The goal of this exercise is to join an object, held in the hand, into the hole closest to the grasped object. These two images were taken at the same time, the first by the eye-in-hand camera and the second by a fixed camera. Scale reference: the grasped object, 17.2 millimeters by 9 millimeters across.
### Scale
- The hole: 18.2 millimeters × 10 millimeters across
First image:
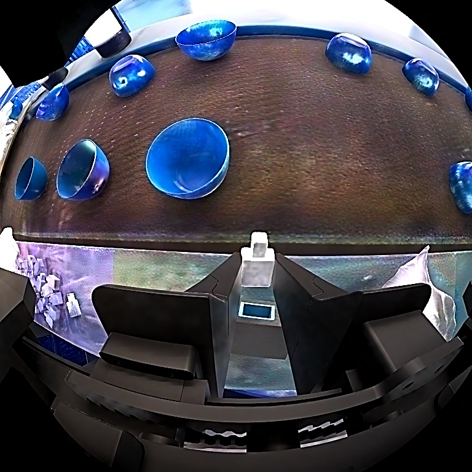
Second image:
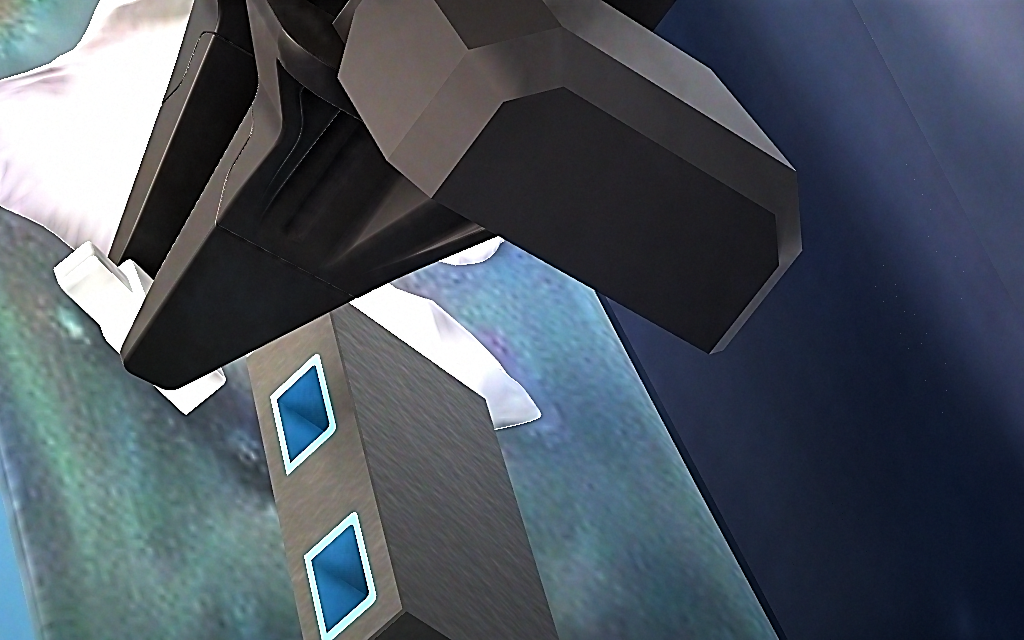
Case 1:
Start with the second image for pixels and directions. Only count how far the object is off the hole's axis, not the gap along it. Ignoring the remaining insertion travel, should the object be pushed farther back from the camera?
Yes.
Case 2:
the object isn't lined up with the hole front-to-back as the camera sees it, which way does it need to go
back, away from the camera
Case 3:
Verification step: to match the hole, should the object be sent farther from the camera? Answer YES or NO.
YES
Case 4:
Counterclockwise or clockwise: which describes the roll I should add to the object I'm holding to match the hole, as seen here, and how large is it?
Clockwise, 7°.
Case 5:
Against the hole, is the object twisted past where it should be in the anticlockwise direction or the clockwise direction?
anticlockwise
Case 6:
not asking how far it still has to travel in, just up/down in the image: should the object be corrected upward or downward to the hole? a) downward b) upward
b
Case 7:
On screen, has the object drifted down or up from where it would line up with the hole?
Down
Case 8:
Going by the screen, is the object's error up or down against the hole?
The error is down on the screen.
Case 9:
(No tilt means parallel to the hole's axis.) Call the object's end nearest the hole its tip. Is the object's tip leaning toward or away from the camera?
It's leaning away from the camera.
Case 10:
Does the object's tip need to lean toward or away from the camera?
It needs to lean toward the camera.
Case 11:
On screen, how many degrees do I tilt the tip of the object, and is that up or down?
8°, up
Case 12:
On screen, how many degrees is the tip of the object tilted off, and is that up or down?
8°, down
